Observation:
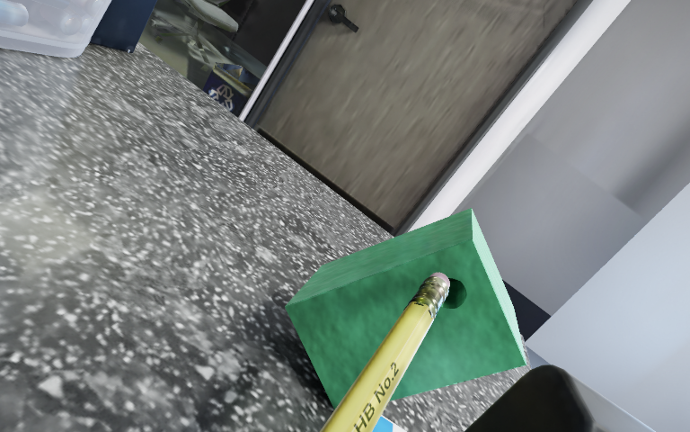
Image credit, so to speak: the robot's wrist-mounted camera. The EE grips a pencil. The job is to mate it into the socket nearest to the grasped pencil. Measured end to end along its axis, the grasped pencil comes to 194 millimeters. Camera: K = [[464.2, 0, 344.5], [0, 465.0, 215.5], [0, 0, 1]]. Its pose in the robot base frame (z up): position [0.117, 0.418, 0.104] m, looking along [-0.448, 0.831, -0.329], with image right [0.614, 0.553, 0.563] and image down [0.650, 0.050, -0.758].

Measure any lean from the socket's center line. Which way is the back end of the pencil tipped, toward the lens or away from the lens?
Away from the lens
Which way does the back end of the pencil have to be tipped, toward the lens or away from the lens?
Toward the lens
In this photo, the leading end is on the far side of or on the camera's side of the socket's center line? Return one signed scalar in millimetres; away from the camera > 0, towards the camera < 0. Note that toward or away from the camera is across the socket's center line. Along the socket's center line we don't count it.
-5
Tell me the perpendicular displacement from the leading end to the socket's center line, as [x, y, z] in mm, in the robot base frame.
[4.8, 2.2, -2.5]
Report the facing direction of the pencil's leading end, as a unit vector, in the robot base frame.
[-0.31, 0.93, 0.19]
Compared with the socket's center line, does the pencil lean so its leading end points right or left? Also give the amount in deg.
right, 11 degrees
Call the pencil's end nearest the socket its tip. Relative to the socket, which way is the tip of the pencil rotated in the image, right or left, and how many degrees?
Right, 11 degrees
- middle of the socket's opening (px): (449, 293)
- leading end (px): (439, 281)
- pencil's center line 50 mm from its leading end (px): (371, 390)
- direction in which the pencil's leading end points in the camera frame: [0.44, -0.30, 0.85]
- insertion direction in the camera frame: [0.25, -0.23, 0.94]
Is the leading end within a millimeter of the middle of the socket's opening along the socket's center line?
no
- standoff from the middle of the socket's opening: 4 mm
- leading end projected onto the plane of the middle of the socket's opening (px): (440, 276)
